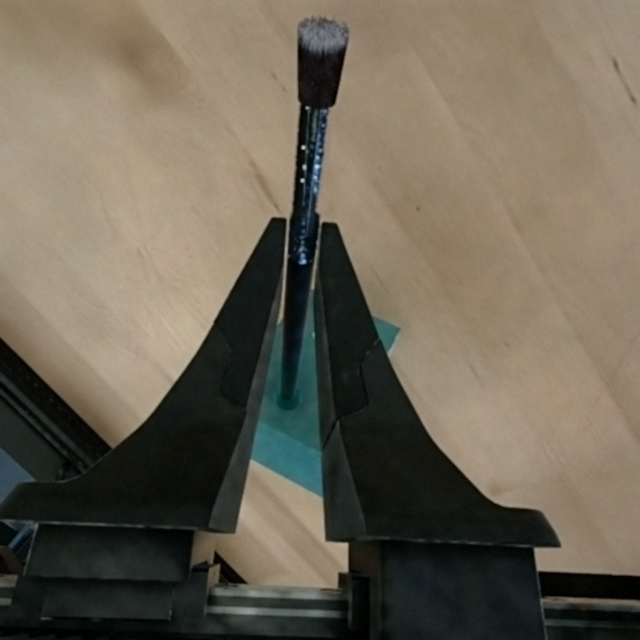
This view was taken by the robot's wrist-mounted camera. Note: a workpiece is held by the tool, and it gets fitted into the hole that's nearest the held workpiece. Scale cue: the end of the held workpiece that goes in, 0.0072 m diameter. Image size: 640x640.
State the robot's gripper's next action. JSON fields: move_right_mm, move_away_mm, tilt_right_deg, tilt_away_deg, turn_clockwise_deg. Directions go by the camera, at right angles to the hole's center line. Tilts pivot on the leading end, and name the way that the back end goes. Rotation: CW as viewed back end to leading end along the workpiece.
{"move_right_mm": 0.4, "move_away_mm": 0.3, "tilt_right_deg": -1, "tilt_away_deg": 1, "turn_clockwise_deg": 0}
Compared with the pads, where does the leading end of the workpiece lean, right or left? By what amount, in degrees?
0°
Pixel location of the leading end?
(287, 395)
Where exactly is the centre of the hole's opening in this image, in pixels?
(287, 397)
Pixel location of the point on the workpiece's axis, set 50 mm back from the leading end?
(294, 324)
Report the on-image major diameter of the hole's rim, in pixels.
28 px
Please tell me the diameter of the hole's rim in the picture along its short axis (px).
25 px
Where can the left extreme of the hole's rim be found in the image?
(273, 397)
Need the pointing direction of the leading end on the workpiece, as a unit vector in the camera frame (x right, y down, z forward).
[-0.10, 0.58, 0.81]
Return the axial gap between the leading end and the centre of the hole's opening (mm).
2.6 mm
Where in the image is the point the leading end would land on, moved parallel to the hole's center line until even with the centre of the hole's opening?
(286, 398)
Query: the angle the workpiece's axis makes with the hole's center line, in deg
1°
